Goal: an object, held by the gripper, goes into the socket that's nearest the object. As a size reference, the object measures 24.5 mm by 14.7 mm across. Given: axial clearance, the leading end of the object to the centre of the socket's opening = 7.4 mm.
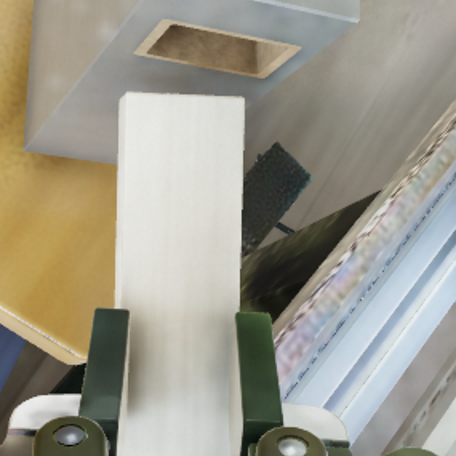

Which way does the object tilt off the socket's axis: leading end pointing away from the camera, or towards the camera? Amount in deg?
16° towards
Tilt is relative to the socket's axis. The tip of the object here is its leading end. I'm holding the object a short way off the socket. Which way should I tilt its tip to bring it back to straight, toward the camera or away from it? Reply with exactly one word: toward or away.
away
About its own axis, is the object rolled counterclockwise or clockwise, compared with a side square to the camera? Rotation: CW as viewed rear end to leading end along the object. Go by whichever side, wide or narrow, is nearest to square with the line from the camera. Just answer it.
Clockwise
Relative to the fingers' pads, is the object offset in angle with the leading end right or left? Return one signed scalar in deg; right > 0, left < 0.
-2
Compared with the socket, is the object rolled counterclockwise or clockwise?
Counterclockwise
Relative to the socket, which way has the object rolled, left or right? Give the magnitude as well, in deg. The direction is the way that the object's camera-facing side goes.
12° left
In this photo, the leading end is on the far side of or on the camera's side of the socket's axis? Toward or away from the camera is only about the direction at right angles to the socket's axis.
Far side
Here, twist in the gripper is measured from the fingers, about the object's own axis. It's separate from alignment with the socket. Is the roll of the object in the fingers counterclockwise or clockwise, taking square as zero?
Clockwise
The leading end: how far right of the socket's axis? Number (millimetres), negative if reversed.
-7
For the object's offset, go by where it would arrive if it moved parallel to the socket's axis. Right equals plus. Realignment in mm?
7 mm
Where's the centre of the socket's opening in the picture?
[216, 50]
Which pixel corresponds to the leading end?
[180, 97]
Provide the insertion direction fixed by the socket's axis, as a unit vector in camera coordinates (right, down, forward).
[0.02, -0.97, 0.25]
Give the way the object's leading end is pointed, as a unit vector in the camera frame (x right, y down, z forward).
[0.03, -1.00, -0.03]
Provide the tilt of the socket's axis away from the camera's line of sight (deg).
66
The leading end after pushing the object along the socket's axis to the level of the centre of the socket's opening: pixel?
[181, 64]
